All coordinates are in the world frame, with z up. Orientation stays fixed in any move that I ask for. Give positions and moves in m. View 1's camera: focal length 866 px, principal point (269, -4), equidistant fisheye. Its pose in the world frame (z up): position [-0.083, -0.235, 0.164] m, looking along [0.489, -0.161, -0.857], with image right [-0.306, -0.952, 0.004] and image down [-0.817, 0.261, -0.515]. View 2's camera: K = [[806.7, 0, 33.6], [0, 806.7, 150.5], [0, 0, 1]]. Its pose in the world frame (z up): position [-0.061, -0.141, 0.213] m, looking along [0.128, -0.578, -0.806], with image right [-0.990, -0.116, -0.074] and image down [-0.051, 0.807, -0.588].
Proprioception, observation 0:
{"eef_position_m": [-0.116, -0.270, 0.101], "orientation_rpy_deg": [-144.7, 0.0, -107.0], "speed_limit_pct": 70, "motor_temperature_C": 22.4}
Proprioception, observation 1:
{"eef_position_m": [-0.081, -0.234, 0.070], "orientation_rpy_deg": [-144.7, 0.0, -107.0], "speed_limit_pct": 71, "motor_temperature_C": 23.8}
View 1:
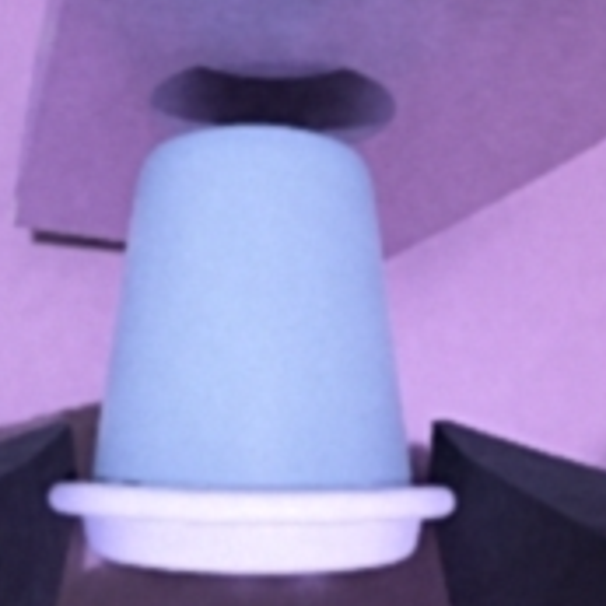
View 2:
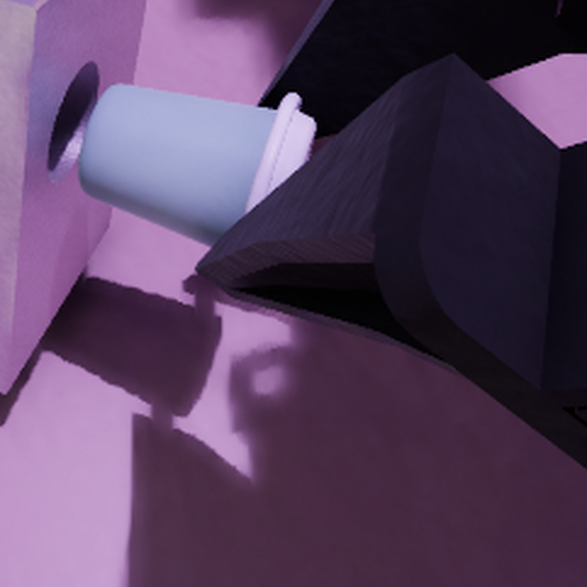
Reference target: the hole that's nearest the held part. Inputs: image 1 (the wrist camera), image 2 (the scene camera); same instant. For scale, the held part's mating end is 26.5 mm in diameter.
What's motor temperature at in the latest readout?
23.8 C

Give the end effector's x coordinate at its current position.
-0.081

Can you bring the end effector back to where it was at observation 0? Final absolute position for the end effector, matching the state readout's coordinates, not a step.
[-0.116, -0.270, 0.101]
